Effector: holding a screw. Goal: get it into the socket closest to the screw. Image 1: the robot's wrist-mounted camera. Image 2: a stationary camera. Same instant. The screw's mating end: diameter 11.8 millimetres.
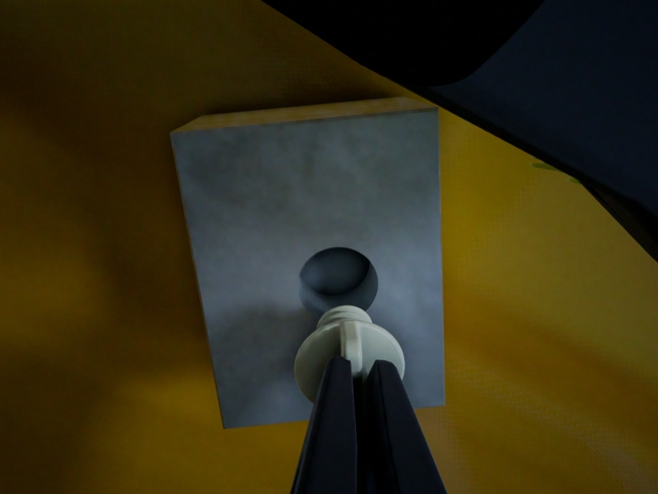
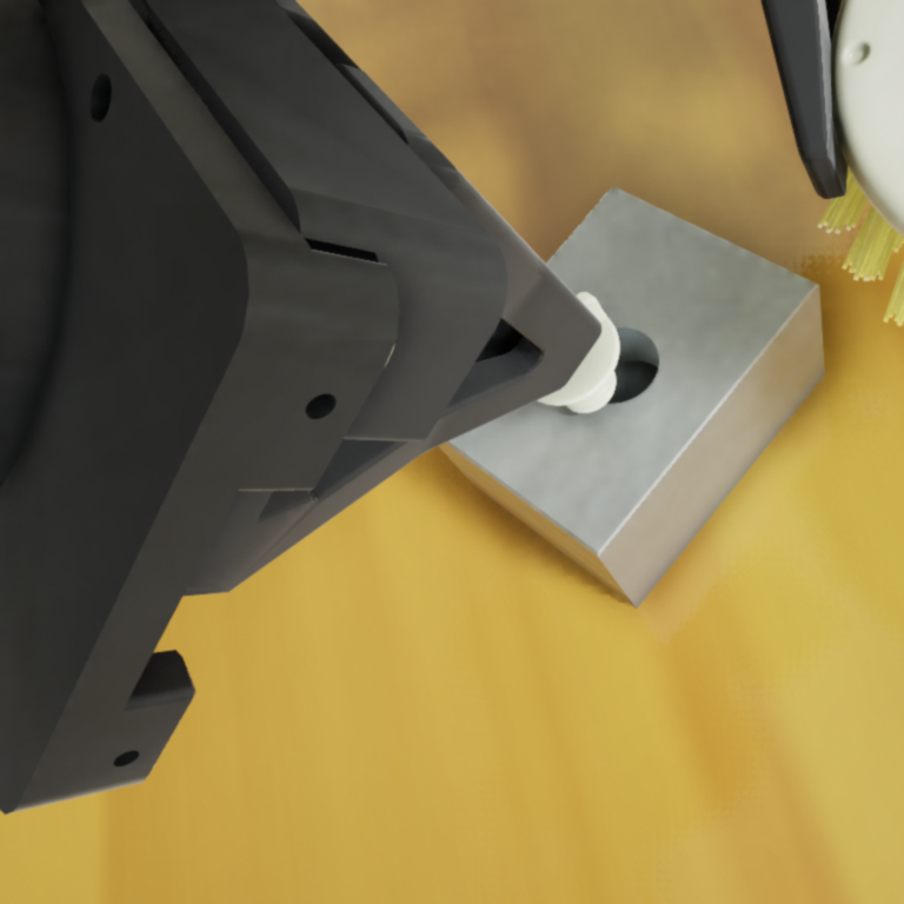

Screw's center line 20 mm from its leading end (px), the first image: (353, 385)
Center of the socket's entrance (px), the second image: (616, 364)
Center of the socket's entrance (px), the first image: (337, 285)
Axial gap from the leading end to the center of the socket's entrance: 4 mm
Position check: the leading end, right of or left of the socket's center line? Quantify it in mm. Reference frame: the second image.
Left, 7 mm
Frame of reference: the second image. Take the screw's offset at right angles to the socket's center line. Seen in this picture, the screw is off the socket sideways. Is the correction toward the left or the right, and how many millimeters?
Toward the right, 7 mm
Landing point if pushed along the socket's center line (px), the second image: (593, 396)
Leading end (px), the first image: (344, 326)
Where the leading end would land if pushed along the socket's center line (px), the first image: (343, 318)
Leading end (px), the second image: (589, 388)
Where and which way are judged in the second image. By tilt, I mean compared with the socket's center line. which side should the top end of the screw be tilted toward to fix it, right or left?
right
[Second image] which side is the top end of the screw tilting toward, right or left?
left
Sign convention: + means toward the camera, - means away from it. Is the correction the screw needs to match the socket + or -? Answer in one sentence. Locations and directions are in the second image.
The correction is -.
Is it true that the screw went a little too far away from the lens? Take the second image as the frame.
No
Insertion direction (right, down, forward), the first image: [-0.05, -0.32, 0.95]
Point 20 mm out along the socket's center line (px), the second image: (592, 313)
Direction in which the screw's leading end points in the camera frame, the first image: [-0.05, -0.39, 0.92]
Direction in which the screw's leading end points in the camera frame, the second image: [0.41, 0.35, 0.84]
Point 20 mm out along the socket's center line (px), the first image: (345, 329)
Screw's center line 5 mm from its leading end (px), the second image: (582, 377)
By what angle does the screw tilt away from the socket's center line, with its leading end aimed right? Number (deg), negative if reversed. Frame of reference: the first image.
1
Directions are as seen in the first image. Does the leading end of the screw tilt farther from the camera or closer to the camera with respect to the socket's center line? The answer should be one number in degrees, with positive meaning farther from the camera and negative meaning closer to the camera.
-4
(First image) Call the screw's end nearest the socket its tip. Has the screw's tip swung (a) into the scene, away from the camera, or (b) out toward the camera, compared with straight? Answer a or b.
b
